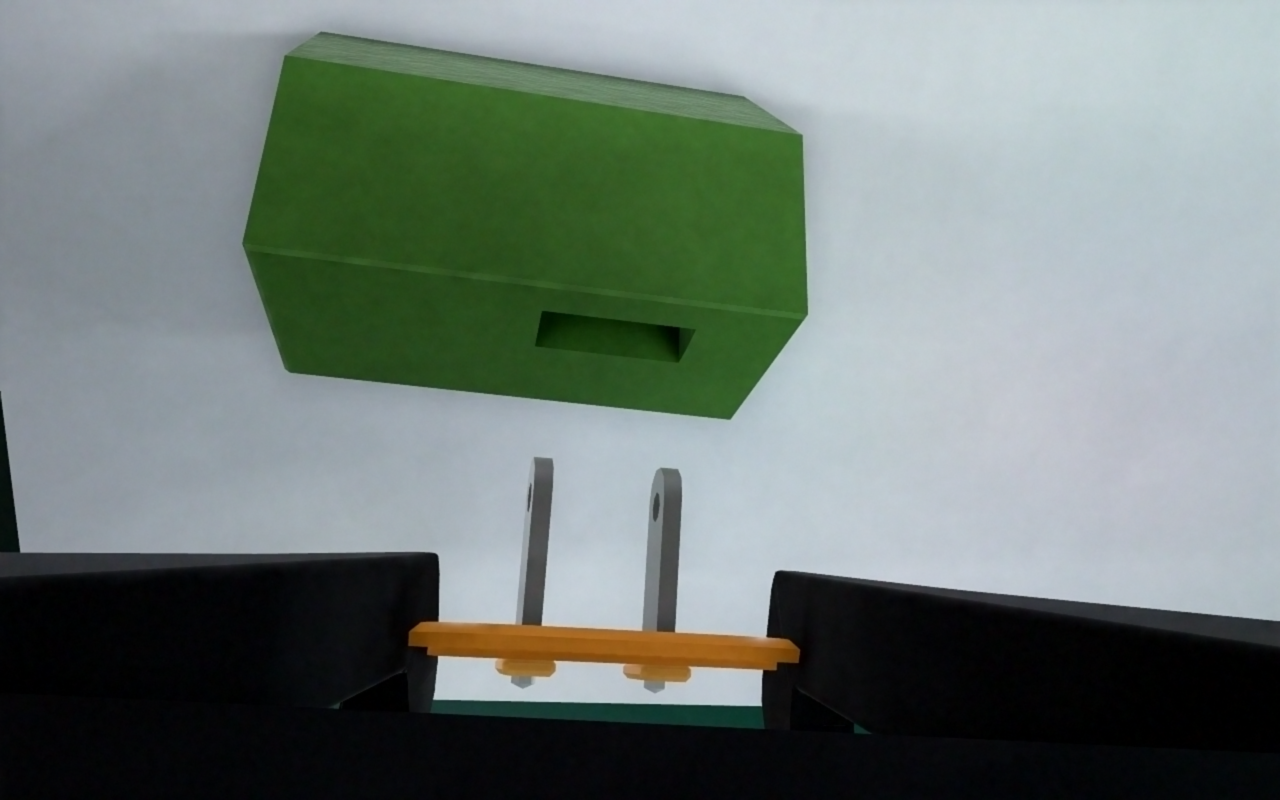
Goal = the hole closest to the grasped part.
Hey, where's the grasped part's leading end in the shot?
(605, 464)

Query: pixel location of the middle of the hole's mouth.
(613, 338)

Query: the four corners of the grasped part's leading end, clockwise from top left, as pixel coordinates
(535, 453), (682, 465), (669, 474), (529, 463)

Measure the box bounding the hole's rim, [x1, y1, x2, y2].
[534, 310, 696, 362]

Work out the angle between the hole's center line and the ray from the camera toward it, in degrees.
64 degrees

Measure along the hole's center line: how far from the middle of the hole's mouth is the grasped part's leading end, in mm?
18.7 mm

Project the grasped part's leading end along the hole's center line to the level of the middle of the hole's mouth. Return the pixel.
(614, 293)

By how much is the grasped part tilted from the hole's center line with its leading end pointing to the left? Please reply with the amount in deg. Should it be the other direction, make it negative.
0

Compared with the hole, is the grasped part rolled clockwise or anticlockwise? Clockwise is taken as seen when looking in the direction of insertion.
Clockwise

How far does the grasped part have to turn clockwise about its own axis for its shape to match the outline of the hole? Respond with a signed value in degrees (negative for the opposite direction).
-2

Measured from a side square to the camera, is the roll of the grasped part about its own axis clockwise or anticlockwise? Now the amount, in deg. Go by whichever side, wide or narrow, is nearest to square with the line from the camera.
Clockwise, 10 degrees

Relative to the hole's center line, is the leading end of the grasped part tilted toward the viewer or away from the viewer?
Toward

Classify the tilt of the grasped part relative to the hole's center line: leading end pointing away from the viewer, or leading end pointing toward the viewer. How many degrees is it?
Toward, 8 degrees

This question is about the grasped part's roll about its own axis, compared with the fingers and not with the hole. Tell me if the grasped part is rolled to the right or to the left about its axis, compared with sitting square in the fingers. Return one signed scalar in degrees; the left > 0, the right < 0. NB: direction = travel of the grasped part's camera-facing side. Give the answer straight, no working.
-10

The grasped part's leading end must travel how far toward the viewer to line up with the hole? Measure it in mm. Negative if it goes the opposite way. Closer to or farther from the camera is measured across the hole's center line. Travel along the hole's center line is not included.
-10.3
